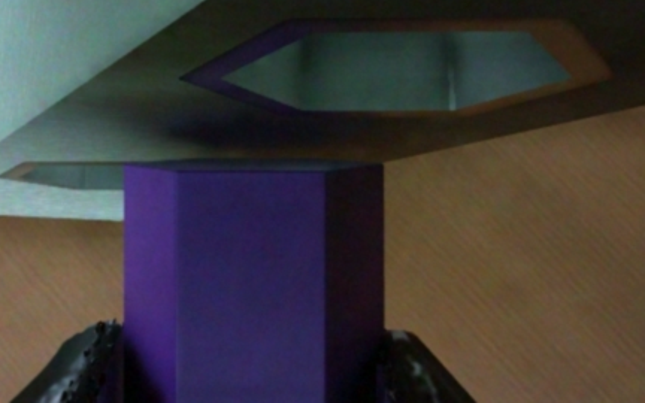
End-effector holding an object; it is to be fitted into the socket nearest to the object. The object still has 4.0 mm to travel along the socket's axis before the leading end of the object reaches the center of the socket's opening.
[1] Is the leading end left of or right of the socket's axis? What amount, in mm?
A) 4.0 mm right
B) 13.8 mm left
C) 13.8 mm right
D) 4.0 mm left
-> B
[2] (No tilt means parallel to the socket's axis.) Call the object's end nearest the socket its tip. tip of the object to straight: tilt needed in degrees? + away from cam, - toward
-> +12°
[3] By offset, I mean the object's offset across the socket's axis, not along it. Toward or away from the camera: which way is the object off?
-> Away from the camera
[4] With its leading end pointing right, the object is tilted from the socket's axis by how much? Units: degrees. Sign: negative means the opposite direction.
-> +1
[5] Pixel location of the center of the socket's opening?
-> (395, 78)
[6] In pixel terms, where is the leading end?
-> (253, 163)
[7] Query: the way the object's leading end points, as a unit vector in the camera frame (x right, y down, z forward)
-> [0.00, -1.00, 0.01]
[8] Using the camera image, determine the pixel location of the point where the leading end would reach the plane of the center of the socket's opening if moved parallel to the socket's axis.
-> (253, 127)
